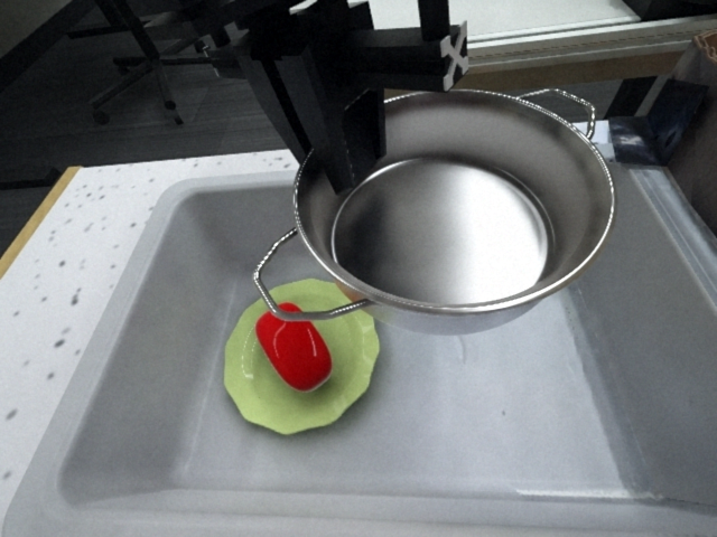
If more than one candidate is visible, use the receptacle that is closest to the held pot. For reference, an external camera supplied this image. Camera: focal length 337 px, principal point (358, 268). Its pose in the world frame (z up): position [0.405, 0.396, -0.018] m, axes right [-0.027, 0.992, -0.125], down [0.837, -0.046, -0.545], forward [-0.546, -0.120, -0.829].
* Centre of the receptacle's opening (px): (388, 298)
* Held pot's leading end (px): (435, 231)
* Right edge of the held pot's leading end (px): (554, 230)
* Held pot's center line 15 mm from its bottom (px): (438, 203)
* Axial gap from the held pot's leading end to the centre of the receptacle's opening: 29.6 mm
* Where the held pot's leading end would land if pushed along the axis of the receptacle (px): (431, 273)
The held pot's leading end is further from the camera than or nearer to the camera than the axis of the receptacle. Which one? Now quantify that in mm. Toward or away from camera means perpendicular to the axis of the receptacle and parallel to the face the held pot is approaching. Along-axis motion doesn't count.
Further, 12.9 mm
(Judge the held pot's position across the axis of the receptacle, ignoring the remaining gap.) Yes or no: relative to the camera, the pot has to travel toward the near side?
Yes
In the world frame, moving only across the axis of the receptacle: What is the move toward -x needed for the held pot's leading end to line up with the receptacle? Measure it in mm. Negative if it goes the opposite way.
-11.8
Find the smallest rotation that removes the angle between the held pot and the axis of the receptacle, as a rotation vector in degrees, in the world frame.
[0, 0, 0]
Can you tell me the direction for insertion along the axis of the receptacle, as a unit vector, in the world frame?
[0.00, 0.00, -1.00]
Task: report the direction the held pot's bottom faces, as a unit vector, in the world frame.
[0.00, 0.00, -1.00]
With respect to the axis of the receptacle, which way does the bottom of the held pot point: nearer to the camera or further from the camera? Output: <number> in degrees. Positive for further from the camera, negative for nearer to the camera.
0
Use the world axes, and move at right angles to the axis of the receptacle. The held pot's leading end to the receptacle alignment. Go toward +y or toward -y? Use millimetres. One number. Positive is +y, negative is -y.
-19.6
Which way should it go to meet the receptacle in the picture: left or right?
Left
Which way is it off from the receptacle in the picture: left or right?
Right
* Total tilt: 0°
